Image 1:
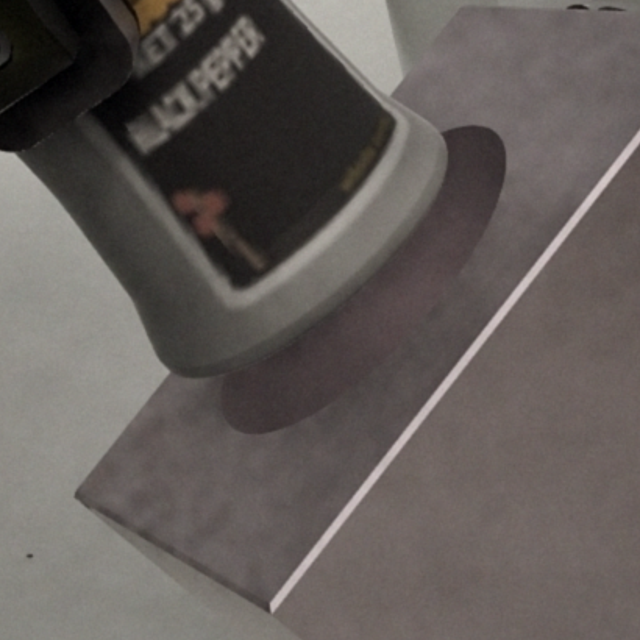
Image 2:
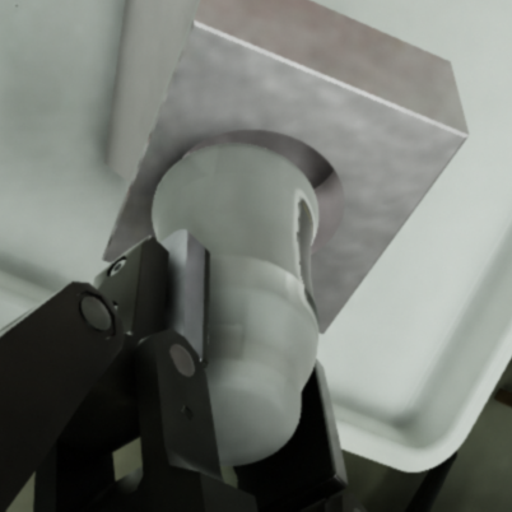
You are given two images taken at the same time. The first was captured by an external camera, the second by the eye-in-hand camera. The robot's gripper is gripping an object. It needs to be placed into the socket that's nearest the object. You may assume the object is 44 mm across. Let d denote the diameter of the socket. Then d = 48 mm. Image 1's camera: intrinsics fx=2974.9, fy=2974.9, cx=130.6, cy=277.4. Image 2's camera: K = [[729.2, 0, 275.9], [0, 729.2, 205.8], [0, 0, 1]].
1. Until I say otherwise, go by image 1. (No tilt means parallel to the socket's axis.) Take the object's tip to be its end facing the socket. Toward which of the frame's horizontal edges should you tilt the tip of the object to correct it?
Toward the top edge
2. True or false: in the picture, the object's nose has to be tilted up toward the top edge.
True
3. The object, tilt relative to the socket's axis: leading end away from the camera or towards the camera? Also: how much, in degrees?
away, 1°
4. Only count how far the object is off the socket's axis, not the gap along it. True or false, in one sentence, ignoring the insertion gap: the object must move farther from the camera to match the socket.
False, it must not move farther from the camera.
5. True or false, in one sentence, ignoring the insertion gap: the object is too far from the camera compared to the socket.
True, it is too far from the camera.
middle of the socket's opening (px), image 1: [359, 277]
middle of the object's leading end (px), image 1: [305, 254]
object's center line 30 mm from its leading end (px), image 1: [152, 75]
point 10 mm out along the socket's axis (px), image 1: [302, 225]
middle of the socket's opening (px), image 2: [256, 203]
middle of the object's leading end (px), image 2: [235, 214]
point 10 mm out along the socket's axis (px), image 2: [253, 227]
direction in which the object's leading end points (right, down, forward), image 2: [-0.02, -0.55, 0.83]
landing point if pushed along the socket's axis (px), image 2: [238, 201]
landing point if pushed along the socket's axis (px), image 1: [337, 283]
